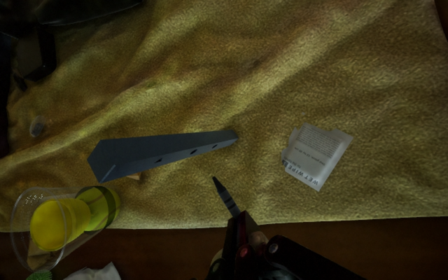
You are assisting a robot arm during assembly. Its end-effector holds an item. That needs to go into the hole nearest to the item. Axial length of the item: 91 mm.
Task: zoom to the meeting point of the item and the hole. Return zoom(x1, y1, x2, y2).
zoom(140, 120, 240, 220)
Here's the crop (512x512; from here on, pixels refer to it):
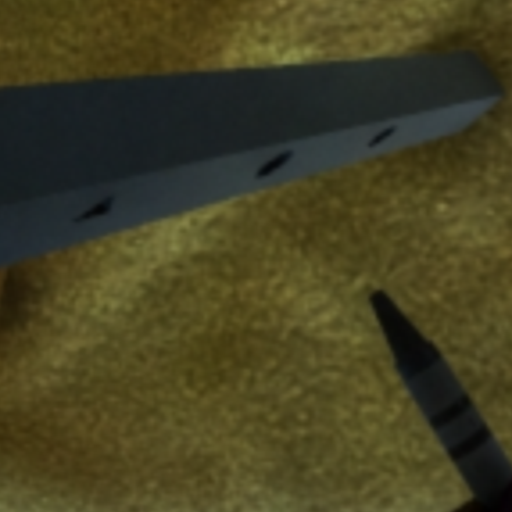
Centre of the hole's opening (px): [274, 164]
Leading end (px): [373, 290]
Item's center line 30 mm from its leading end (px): [473, 450]
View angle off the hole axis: 76°
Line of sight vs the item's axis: 90°
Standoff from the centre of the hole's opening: 28 mm
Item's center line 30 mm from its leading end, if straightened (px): [480, 447]
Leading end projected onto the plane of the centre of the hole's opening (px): [280, 156]
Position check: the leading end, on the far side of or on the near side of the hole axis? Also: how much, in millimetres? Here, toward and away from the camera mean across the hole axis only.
Hard to tell from this view: probably between 6 mm to the near side and 6 mm to the far side. I'd look again from closer, or from another side.
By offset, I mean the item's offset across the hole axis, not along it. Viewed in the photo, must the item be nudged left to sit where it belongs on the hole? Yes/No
Yes
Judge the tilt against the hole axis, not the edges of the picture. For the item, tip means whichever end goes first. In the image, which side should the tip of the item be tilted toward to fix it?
Left
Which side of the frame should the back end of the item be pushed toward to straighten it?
Right
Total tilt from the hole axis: 4°
